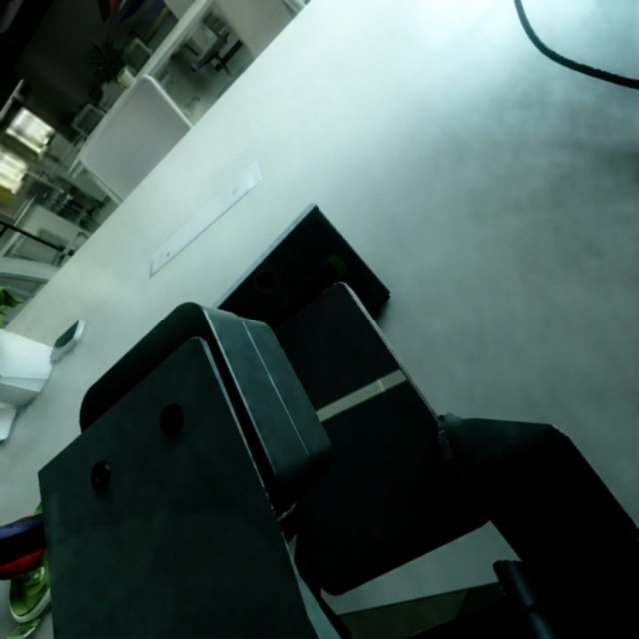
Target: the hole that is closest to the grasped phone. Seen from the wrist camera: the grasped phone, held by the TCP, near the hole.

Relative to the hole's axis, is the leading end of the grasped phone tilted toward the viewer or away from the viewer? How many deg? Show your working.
Leading end at (300, 316)
50 mm back along its center line: (325, 372)
If it were straight, that would be at (315, 353)
The difference has a component of 25.1 px away from the viewer
At about 1.37 px/mm, that's 25.1 / 1.37 = 18.3 mm
Its tail end leans asin(18.3 / 50) = 21° that way, so its leading end points toward the viewer
Final answer: 21° toward
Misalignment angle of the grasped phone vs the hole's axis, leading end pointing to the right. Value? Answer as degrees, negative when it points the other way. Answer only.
-1
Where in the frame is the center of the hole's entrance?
(295, 306)
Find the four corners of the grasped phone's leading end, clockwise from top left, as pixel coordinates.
(257, 344), (336, 279), (345, 287), (267, 349)
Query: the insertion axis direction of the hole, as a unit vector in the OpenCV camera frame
[-0.23, -0.43, 0.87]
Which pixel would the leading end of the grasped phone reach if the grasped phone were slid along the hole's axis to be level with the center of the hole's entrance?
(296, 306)
